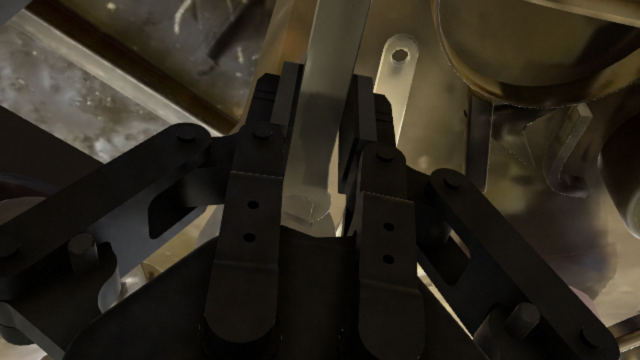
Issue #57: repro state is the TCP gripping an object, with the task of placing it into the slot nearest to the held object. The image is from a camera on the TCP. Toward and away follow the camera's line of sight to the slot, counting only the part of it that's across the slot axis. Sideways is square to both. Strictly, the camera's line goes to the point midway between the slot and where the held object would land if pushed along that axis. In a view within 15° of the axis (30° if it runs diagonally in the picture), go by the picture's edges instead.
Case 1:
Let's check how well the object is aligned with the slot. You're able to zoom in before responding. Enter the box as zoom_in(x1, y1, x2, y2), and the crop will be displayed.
zoom_in(180, 0, 520, 340)
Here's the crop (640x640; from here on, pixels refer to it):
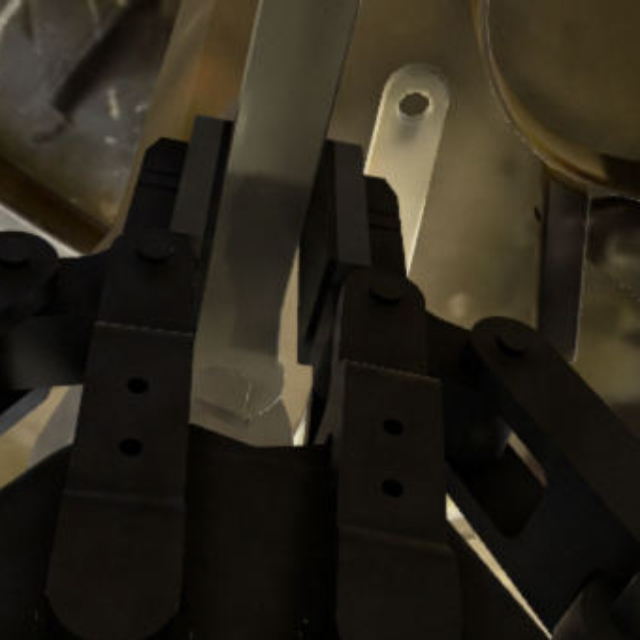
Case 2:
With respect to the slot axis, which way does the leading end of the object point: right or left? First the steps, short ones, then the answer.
Leading end at (214, 408)
50 mm back along its center line: (253, 243)
If it were straight, that would be at (334, 259)
The difference has a component of 73.1 px left
At about 5.18 px/mm, that's 73.1 / 5.18 = 14.1 mm
Its tail end leans asin(14.1 / 50) = 16° that way, so its leading end points right
Answer: Right
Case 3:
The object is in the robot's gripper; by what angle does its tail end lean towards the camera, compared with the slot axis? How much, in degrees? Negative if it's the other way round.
11
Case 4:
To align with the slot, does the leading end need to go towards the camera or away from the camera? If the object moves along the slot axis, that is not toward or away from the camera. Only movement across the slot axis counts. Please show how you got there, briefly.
Leading end at (214, 408), slot at (196, 403)
Gap along the axis ≈ 5.6 mm
Pushed straight in, it lands at (203, 422)
Its miss has a component of 10.7 px towards the camera
Scale that way ≈ 2.92 px/mm
Offset = 10.7 / 2.92 = 3.7 mm
Answer: Away
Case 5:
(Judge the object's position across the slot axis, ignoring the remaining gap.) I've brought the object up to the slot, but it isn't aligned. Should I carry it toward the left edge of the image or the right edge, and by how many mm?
The left edge, 4.0 mm
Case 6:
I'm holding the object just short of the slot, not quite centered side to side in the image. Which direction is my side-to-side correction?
Leftward.
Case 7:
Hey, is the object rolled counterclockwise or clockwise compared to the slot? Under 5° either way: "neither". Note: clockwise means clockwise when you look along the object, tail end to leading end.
neither
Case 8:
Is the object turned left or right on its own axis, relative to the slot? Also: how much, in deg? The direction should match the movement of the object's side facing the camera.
Left, 1°
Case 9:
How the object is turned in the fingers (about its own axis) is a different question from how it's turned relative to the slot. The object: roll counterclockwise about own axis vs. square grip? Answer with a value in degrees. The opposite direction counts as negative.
-1
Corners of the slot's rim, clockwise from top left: (142, 374), (249, 419), (249, 431), (140, 387)
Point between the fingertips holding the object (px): (266, 195)
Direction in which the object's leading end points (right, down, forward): [-0.18, 0.68, 0.71]
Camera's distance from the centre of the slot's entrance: 22.6 cm
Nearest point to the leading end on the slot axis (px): (207, 389)
